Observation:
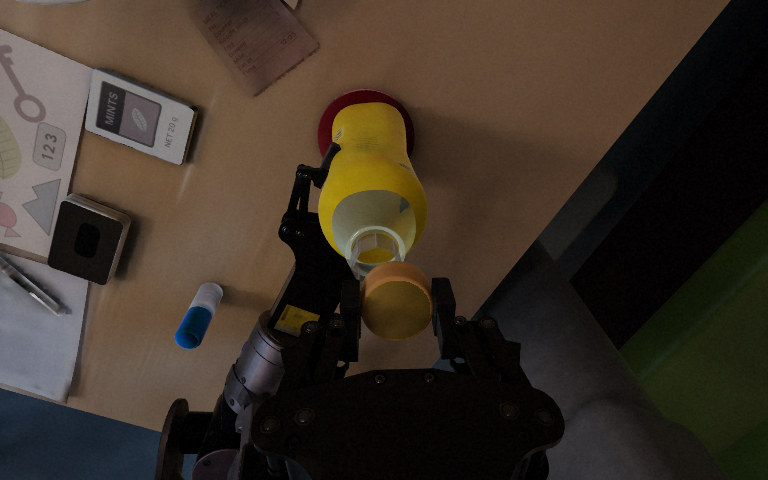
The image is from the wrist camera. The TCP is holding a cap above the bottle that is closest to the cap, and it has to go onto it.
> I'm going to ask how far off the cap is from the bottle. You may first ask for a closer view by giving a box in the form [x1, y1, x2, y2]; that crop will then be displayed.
[340, 220, 470, 350]
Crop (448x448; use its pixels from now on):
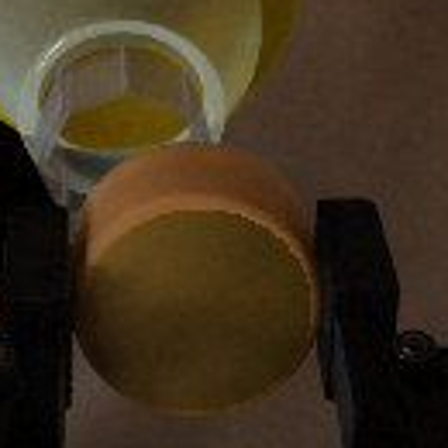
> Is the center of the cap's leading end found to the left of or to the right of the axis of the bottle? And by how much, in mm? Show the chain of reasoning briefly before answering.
Leading end at [191, 251], bottle at [125, 163]
Gap along the axis ≈ 26.3 mm
Pushed straight on, it lands at [178, 142]
Its miss has a component of 55.1 px to the right
Scale that way ≈ 6.85 px/mm
Offset = 55.1 / 6.85 = 8.0 mm
=> 8.0 mm right
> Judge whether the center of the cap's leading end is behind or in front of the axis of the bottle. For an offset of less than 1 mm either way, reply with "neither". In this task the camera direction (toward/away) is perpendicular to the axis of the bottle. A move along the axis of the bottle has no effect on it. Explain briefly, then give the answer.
Leading end at [191, 251], bottle at [125, 163]
Gap along the axis ≈ 26.3 mm
Pushed straight on, it lands at [178, 142]
Its miss has a component of 16.8 px toward the viewer
Scale that way ≈ 5.73 px/mm
Offset = 16.8 / 5.73 = 2.9 mm
=> In front
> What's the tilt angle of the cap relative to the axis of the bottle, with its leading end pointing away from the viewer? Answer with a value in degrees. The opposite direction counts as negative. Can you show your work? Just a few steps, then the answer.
If it were straight, the cap would be seen about 37° from end-on
It's seen about 27° from end-on
Its back end leans 37 - 27 = 10° toward the viewer, so its leading end points away from the viewer
=> 10
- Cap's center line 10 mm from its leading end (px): [195, 288]
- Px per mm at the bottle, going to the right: 6.8
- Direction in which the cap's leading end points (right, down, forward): [-0.02, -0.34, 0.94]
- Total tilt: 11°
